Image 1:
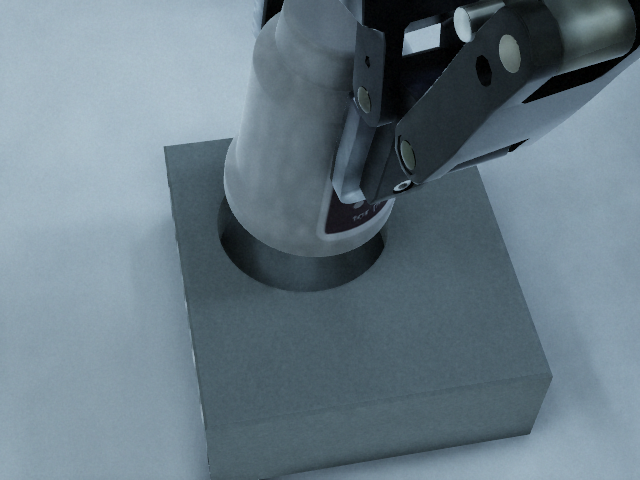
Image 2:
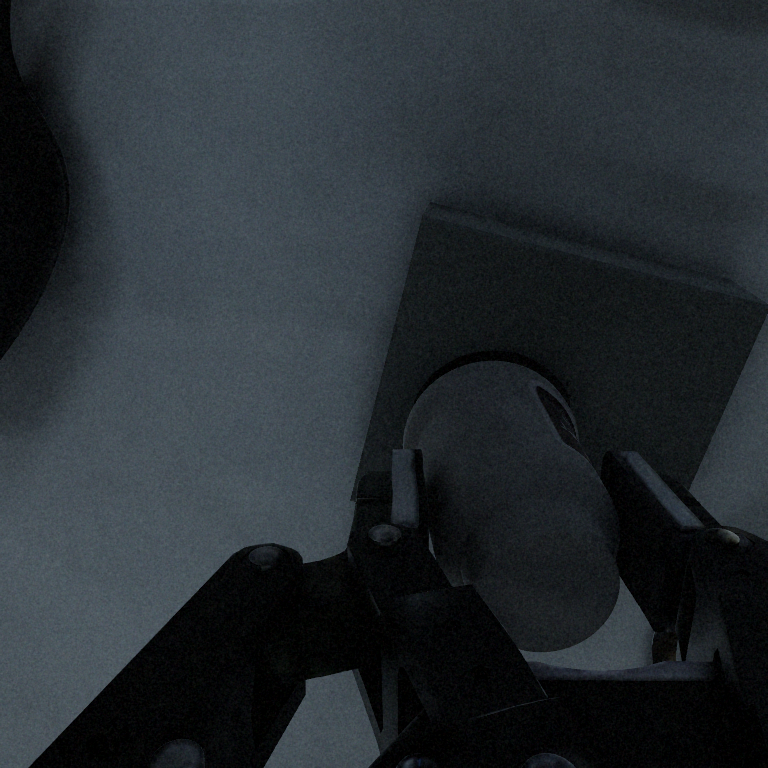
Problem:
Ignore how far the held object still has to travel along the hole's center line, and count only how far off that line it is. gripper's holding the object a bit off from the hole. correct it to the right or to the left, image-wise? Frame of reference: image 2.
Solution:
to the right

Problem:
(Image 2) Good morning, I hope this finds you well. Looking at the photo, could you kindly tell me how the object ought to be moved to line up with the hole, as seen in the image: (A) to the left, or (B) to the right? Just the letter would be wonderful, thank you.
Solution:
B

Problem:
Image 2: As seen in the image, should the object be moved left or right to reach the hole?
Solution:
Right

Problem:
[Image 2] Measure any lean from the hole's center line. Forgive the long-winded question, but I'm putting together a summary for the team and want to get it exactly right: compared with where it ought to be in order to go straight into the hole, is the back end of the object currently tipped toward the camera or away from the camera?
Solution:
Toward

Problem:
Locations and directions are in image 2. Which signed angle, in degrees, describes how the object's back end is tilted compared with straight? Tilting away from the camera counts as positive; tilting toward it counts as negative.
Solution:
-2°

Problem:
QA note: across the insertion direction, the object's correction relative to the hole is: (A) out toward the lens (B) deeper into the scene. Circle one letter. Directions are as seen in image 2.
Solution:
B

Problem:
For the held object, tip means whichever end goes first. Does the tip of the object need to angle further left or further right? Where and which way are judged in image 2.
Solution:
Further right
